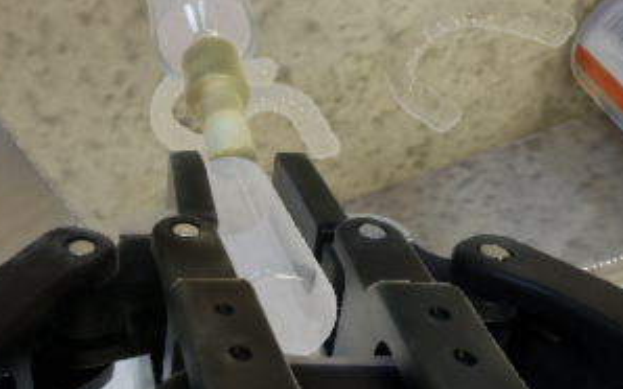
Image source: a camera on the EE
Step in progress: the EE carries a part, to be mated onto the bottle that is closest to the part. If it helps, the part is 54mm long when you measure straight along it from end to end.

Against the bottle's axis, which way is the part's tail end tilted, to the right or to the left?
right
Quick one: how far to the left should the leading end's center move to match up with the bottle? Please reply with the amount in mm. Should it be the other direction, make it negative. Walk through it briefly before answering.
Leading end at (228, 197), bottle at (233, 164)
Gap along the axis ≈ 9.3 mm
Pushed straight on, it lands at (223, 172)
Its miss has a component of 11.8 px to the left
Scale that way ≈ 3.98 px/mm
Offset = 11.8 / 3.98 = 3.0 mm
Answer: -3.0
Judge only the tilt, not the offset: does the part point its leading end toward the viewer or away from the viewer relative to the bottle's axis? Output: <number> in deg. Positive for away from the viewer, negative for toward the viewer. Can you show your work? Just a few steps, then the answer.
If it were straight, the part would be seen about 44° from end-on
It's seen about 24° from end-on
Its tail end leans 44 - 24 = 20° toward the viewer, so its leading end points away from the viewer
Answer: 20
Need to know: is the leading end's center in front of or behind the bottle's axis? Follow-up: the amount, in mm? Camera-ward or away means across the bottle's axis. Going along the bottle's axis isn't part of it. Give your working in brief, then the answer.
Leading end at (228, 197), bottle at (233, 164)
Gap along the axis ≈ 9.3 mm
Pushed straight on, it lands at (223, 172)
Its miss has a component of 6.2 px away from the viewer
Scale that way ≈ 2.95 px/mm
Offset = 6.2 / 2.95 = 2.1 mm
Answer: 2.1 mm behind
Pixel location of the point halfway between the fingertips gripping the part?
(232, 190)
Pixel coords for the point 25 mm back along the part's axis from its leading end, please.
(248, 241)
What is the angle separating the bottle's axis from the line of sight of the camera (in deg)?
41
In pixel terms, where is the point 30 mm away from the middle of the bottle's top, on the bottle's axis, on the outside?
(253, 251)
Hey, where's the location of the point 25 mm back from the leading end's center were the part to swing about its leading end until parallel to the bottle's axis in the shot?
(244, 274)
